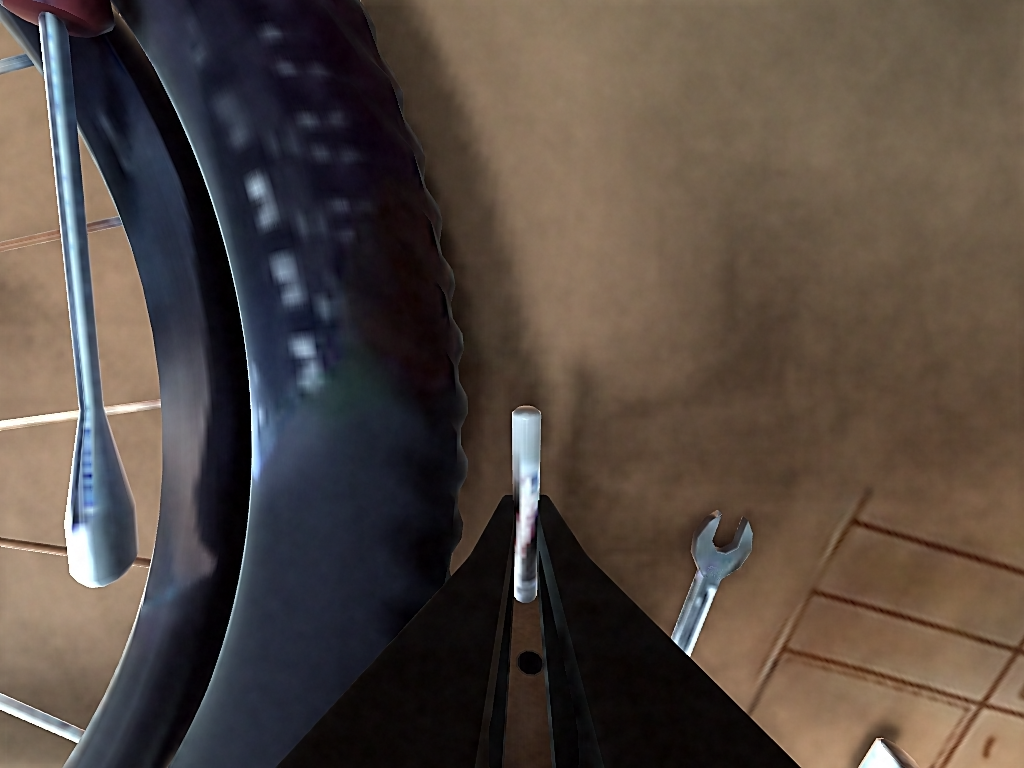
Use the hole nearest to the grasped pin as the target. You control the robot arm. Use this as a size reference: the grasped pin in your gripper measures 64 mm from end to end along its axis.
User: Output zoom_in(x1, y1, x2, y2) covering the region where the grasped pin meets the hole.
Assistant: zoom_in(430, 490, 670, 730)
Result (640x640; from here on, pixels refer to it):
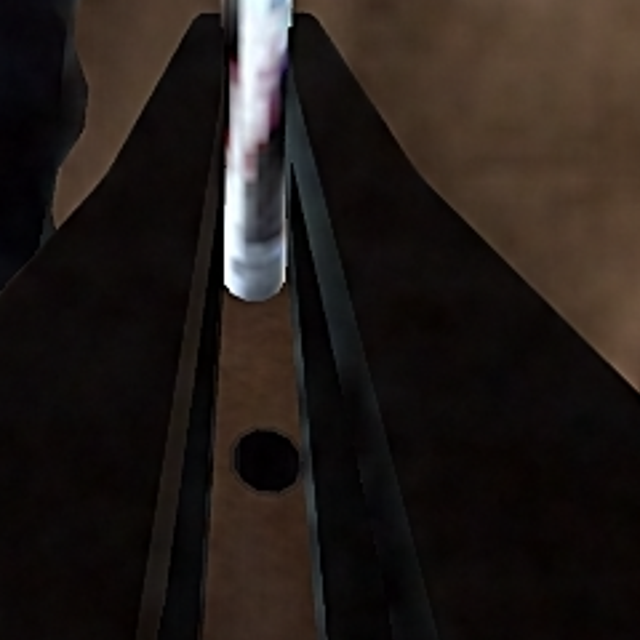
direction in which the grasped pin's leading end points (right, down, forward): [0.01, 0.93, 0.36]
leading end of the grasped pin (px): (253, 278)
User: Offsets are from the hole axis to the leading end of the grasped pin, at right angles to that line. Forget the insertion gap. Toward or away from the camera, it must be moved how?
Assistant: Toward the camera
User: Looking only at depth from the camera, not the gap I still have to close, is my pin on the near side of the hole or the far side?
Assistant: It's on the far side.
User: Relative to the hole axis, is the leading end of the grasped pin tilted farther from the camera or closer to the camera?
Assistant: farther
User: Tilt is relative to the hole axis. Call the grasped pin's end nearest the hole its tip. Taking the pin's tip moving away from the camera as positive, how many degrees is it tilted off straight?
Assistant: 12.0°
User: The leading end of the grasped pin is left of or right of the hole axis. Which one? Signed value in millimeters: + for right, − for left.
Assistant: -3.3
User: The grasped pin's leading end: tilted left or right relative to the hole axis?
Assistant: right
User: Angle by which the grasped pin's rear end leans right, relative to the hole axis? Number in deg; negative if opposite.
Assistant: -2.8
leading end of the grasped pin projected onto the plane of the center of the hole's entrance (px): (240, 444)
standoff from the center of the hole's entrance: 22.7 mm
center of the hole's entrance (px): (267, 460)
